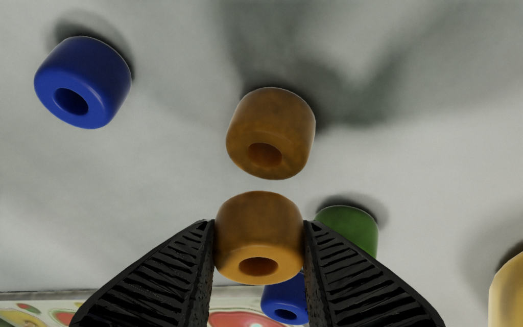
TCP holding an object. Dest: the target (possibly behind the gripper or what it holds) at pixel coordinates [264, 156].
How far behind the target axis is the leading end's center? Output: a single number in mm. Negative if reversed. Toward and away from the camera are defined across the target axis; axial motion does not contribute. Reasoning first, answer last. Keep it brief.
Leading end at (259, 213), target at (264, 156)
Gap along the axis ≈ 13.6 mm
Pushed straight on, it lands at (268, 180)
Its miss has a component of 21.8 px away from the viewer
Scale that way ≈ 1.89 px/mm
Offset = 21.8 / 1.89 = 11.5 mm
Answer: 11.5
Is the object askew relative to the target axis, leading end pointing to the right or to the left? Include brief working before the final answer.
Leading end at (259, 213)
10 mm back along its center line: (258, 240)
If it were straight, that would be at (251, 239)
The difference has a component of 7.5 px to the right
At about 3.27 px/mm, that's 7.5 / 3.27 = 2.3 mm
Its rear end leans asin(2.3 / 10) = 13° that way, so its leading end points to the left
Answer: Left
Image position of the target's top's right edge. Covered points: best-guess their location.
(303, 168)
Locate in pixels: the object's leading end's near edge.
(266, 188)
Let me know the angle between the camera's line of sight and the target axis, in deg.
50
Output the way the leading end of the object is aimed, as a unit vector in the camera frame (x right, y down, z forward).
[0.01, -0.77, 0.64]
